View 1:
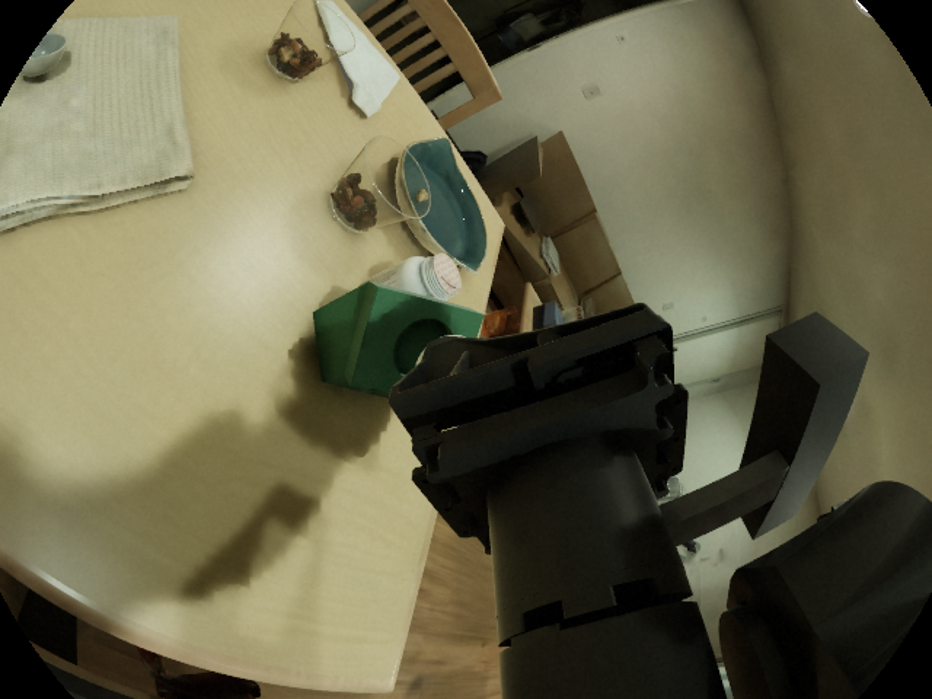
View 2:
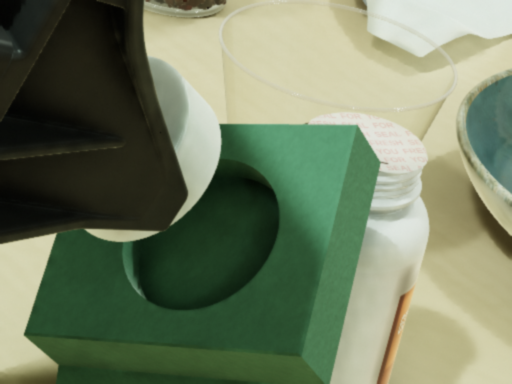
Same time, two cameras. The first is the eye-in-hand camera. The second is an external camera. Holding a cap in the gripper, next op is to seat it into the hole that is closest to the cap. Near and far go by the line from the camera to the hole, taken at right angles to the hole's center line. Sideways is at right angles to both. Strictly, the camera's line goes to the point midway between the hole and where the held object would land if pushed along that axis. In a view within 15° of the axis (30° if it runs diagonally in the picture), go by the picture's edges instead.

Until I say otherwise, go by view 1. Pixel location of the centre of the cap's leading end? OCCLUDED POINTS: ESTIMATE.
(449, 369)
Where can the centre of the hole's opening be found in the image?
(425, 351)
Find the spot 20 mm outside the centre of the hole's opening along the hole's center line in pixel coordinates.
(437, 361)
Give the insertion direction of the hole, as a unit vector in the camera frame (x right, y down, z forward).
[-0.49, -0.33, 0.81]
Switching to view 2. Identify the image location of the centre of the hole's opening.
(199, 232)
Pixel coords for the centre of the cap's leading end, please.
(143, 163)
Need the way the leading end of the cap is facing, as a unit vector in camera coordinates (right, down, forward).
[0.44, 0.47, 0.77]
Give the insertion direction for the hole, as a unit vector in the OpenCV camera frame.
[0.37, 0.49, 0.79]
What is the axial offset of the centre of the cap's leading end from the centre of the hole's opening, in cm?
3.59 cm
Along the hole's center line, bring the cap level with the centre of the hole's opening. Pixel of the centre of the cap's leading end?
(200, 230)
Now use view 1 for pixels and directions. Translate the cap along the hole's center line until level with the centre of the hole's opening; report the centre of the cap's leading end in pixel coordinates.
(425, 350)
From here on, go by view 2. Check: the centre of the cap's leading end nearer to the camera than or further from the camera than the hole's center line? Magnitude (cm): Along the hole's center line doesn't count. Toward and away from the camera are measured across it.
further, 0.03 cm
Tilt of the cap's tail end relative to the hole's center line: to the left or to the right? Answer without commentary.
left
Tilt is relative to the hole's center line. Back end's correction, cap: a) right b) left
a
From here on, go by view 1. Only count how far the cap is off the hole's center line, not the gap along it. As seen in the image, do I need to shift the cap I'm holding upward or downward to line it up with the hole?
downward
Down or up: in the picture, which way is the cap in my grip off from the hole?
up
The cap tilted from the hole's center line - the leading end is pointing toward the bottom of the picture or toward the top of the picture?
up
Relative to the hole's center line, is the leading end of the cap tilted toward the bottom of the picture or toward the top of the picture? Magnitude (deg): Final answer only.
up, 3°
